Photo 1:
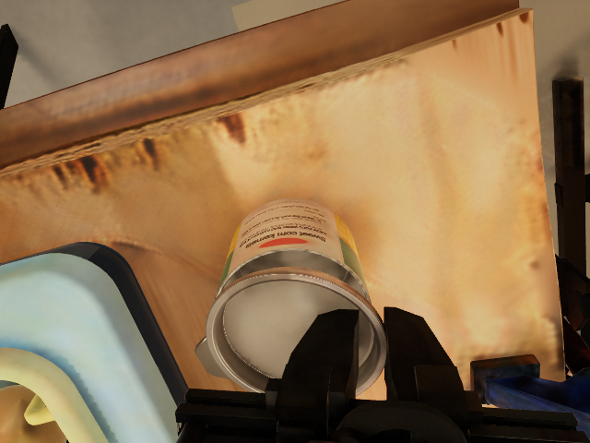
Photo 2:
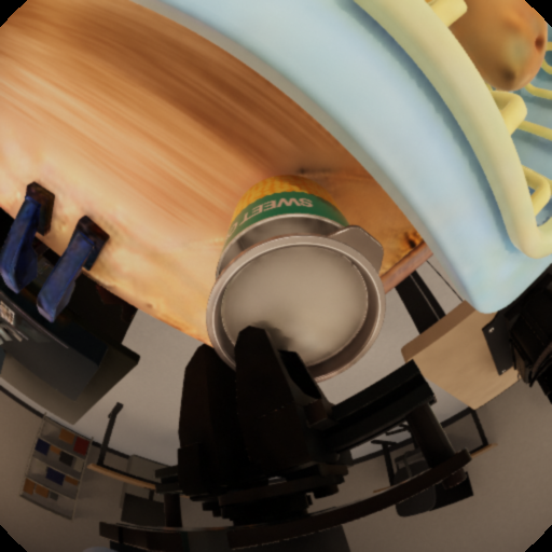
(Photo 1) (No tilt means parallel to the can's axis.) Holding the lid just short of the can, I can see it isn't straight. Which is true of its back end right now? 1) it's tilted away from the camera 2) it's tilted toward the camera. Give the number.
1

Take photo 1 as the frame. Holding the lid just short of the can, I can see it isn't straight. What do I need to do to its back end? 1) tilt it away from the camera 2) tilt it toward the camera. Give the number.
2

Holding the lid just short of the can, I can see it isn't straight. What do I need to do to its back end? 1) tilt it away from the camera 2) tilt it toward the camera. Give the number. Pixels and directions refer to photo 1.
2

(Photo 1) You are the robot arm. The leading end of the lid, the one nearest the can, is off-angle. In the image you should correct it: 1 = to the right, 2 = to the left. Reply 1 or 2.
2

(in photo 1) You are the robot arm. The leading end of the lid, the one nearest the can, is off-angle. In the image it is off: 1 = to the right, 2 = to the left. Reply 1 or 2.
1

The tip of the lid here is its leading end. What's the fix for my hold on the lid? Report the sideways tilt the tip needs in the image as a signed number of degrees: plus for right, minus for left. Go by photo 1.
-8°

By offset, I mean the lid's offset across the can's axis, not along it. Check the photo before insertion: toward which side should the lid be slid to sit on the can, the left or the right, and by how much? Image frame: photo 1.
The left, 2 mm

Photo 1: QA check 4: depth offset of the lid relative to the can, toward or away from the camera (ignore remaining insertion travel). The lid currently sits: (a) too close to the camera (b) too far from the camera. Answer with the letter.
a
